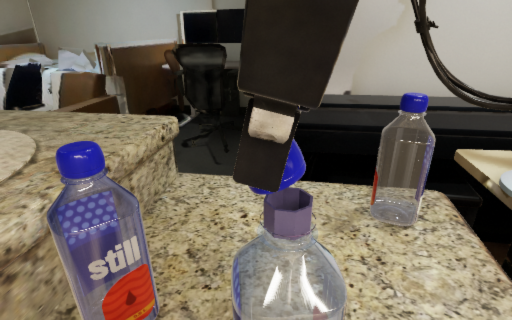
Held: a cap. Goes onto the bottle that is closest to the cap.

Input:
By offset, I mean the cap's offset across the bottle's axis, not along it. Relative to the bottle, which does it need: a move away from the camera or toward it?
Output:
toward

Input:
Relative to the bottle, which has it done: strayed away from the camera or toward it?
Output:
away

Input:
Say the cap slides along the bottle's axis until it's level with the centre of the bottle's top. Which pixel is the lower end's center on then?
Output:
[278, 195]

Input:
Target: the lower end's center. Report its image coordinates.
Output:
[278, 178]

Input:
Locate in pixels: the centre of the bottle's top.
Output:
[288, 198]

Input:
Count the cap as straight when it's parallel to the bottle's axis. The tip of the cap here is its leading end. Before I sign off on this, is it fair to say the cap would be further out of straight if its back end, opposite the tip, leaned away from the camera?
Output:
Yes

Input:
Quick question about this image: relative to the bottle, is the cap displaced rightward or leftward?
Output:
It's displaced leftward.

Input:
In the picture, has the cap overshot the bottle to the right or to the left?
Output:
It has overshot to the left.

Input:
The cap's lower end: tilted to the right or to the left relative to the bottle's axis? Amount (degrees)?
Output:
24 degrees right

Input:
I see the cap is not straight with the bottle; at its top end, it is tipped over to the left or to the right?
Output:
It is tipped to the left.

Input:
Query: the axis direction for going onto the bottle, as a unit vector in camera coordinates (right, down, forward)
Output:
[0.02, 0.92, 0.40]

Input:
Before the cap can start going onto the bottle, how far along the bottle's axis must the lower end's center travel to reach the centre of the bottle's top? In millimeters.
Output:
10 mm

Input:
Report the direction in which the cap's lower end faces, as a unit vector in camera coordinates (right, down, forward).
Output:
[0.41, 0.86, 0.29]

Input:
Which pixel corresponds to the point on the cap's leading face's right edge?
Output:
[307, 168]
